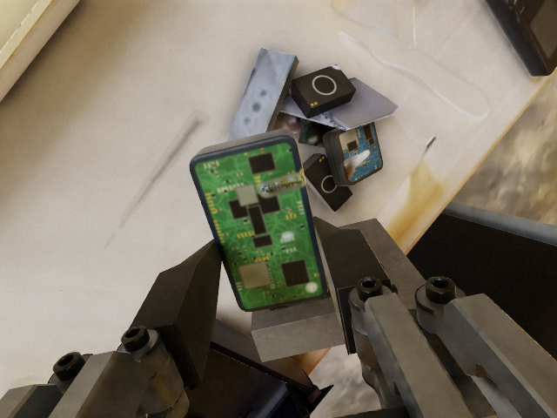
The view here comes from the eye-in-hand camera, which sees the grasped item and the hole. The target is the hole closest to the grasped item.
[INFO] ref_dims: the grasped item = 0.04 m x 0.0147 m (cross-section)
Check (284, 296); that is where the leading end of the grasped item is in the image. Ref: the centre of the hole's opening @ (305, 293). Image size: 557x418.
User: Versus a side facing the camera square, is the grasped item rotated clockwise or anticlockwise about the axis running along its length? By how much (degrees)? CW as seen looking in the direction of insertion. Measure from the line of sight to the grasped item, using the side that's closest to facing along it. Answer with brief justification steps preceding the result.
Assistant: Across its leading end, its midline runs from (245, 303) to (324, 288)
Square to the camera, that would run from (245, 307) to (323, 284)
So it's rolled about 9° clockwise
Final answer: clockwise, 9°
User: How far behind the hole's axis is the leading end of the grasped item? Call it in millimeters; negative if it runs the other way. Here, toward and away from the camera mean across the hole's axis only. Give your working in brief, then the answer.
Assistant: Leading end at (284, 296), hole at (305, 293)
Gap along the axis ≈ 21.1 mm
Pushed straight in, it lands at (294, 330)
Its miss has a component of 33.2 px toward the viewer
Scale that way ≈ 1.33 px/mm
Offset = 33.2 / 1.33 = 25.0 mm
Final answer: -25.0
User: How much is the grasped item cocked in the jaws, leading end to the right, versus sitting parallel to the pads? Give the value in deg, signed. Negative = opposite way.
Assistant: 0
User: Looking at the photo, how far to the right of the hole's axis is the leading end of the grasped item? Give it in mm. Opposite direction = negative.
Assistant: -10.3
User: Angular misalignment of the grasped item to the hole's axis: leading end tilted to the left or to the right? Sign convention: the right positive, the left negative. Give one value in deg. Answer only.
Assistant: 0
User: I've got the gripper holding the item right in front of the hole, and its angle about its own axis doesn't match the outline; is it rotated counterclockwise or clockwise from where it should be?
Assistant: It's rotated 2° clockwise from where it should be.
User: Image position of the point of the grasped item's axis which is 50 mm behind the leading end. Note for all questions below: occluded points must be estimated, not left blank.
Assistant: (256, 195)
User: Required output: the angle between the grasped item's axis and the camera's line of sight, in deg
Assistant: 52°
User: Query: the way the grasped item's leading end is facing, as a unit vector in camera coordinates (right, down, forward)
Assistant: [0.23, 0.89, 0.39]
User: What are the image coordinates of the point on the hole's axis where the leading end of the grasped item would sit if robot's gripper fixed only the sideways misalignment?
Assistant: (297, 261)
